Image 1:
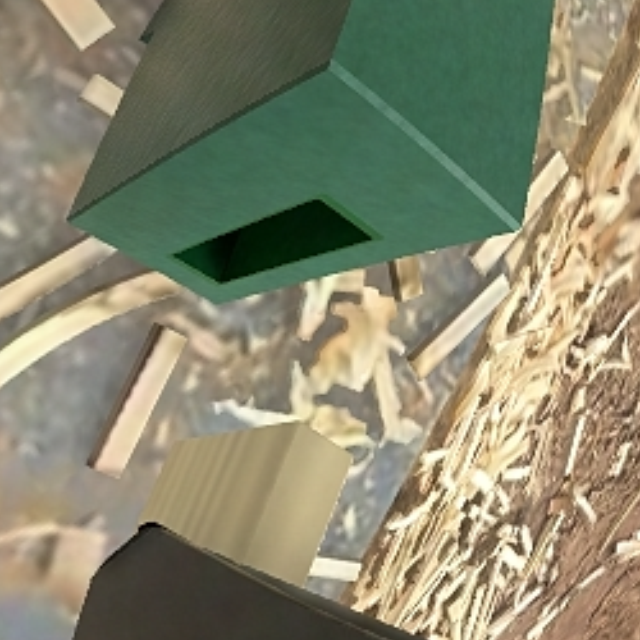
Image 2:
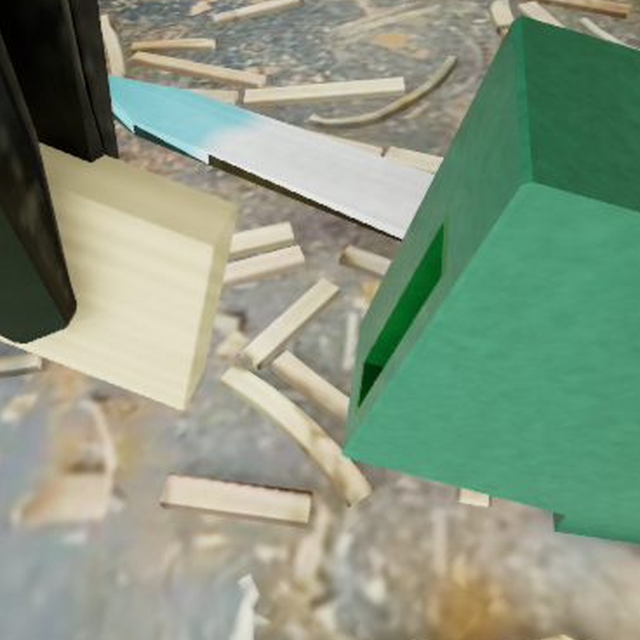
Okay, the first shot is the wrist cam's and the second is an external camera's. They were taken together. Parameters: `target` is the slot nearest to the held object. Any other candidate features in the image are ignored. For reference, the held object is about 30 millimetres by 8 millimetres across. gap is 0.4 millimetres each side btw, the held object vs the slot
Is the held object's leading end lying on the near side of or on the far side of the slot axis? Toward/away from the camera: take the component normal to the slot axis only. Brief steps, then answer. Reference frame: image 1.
Image 1: leading end at (254, 446), slot at (262, 246)
Image 2: leading end at (208, 320), slot at (395, 327)
Let g be the gap along the axis, d the offset away from image 1's camera, and s the offset to the right in image 1
s ≈ 6.5 mm
In image 1 it looks 22.4 mm out along the axis: 0.9 g + 0.44 d - 0.02 s = 22.4
In image 2 it looks 5.2 mm across the axis (down is positive): 0.95 d + 0.32 s = 5.2
Solving: g = 23.4 mm, d = 3.3 mm
Answer: far side

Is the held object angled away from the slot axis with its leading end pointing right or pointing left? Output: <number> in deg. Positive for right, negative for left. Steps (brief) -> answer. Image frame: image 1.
Leading end at (254, 446)
10 mm back along its center line: (221, 523)
If it were straight, that would be at (228, 527)
The difference has a component of 7.8 px left
At about 8.66 px/mm, that's 7.8 / 8.66 = 0.9 mm
Its rear end leans asin(0.9 / 10) = 5° that way, so its leading end points right
Answer: +5

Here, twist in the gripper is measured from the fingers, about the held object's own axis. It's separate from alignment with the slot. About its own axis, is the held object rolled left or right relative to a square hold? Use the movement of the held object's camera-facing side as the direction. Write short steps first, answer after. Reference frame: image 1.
Across its leading end, its midline runs from (227, 430) to (279, 462)
Square in the fingers, that would run from (229, 430) to (277, 462)
So it's rolled about 7° left
Answer: left

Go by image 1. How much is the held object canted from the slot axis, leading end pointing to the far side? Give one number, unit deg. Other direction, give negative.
+4

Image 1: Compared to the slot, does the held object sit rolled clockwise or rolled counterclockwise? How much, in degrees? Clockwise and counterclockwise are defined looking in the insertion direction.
6° counterclockwise
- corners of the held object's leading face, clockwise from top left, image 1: (173, 440), (298, 418), (356, 455), (221, 467)
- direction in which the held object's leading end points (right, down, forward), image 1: [0.39, -0.89, 0.24]
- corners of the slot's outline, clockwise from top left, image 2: (444, 220), (441, 276), (357, 409), (364, 361)
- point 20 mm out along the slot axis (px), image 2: (248, 287)
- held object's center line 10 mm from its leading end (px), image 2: (132, 291)
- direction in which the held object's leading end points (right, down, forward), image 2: [0.93, 0.36, -0.01]
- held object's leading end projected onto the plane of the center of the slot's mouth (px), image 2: (392, 370)
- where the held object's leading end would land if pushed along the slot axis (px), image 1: (308, 274)

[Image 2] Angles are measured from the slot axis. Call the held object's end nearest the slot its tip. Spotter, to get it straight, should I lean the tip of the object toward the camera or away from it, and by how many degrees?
Away from the camera, 3°

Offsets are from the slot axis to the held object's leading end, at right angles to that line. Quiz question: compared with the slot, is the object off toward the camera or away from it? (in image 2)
Toward it

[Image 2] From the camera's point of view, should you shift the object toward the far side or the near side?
The far side
